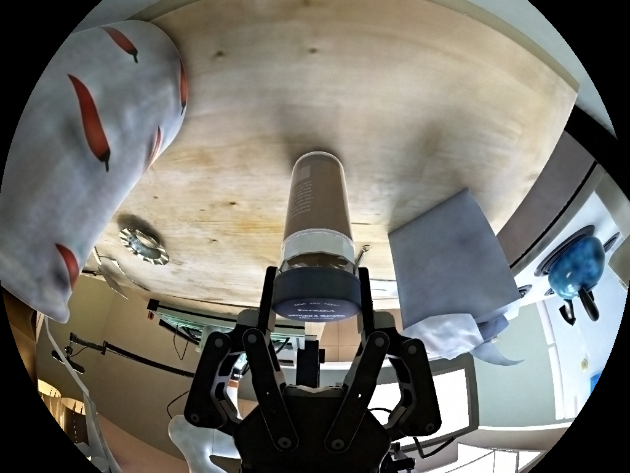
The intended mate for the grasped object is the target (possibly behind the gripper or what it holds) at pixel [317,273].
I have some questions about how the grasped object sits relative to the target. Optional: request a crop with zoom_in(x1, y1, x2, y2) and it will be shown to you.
zoom_in(210, 220, 370, 380)
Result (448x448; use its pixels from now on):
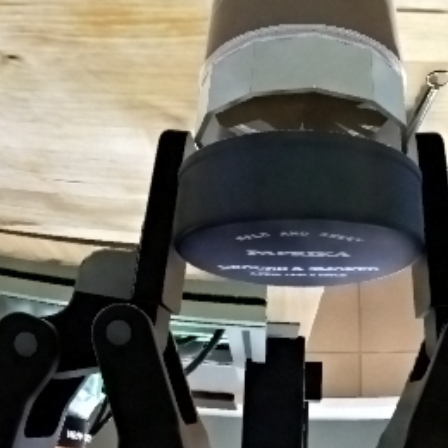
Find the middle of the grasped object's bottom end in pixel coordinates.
(300, 186)
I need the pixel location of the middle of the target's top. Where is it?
(301, 148)
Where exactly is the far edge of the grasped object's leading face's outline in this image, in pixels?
(299, 227)
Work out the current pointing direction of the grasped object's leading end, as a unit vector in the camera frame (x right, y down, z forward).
[0.02, -0.81, 0.59]
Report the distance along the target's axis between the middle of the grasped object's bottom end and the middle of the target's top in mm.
7 mm
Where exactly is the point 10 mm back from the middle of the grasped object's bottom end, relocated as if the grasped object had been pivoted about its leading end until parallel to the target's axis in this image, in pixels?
(299, 230)
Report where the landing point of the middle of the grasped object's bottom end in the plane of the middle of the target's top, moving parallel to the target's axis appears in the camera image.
(300, 158)
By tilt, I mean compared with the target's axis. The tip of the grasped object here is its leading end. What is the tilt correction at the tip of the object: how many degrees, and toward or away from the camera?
2° away from the camera
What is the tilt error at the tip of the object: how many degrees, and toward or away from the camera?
2° toward the camera
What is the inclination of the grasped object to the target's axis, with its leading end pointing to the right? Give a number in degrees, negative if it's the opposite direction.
0
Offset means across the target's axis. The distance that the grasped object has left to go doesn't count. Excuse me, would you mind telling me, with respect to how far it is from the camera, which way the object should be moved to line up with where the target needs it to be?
Nearer the camera
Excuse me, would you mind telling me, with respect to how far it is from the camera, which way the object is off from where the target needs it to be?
Too far from the camera
